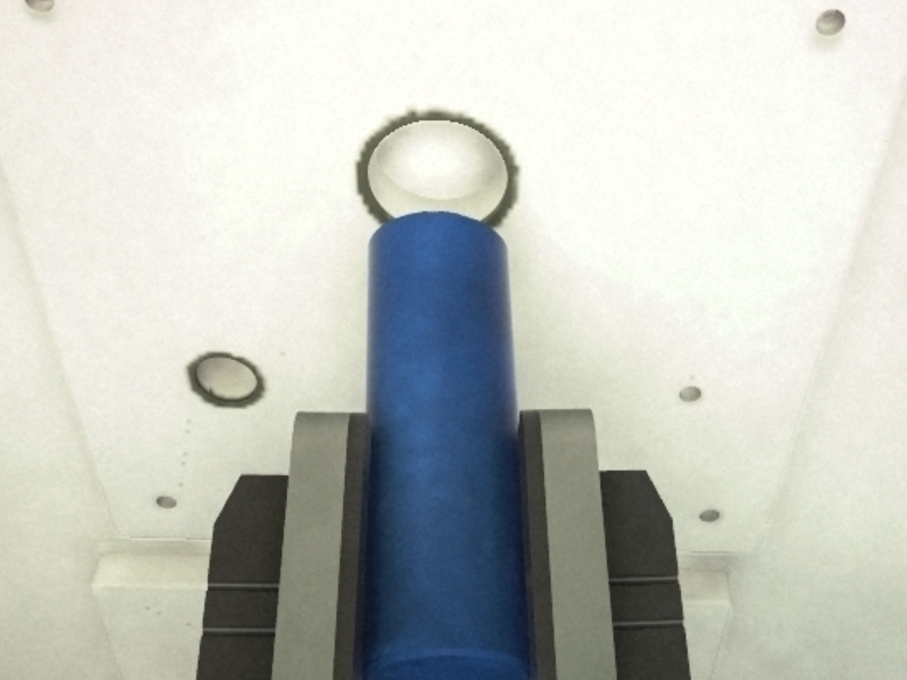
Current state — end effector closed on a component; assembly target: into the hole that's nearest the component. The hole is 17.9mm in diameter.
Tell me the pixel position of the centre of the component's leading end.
(438, 249)

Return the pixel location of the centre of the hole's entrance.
(437, 180)

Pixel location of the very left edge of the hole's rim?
(366, 174)

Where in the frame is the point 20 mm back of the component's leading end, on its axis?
(441, 404)

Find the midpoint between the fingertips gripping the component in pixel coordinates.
(445, 514)

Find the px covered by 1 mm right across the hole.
7.9

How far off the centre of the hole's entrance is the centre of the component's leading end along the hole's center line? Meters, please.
0.0208 m

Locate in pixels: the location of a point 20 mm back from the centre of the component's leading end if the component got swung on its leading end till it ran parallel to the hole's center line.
(429, 375)

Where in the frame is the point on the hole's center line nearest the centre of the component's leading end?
(428, 288)

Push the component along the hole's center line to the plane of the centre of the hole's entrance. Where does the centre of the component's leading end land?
(446, 142)

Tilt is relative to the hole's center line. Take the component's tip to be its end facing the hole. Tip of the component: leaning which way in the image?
Left

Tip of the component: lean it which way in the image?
Right

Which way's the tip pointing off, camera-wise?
Toward the camera.

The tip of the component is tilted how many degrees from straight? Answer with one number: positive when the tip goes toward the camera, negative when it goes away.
+14°

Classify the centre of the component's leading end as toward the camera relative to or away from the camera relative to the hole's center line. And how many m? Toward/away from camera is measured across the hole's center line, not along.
0.0060 m toward

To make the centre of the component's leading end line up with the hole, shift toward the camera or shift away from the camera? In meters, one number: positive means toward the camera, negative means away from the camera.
-0.0060
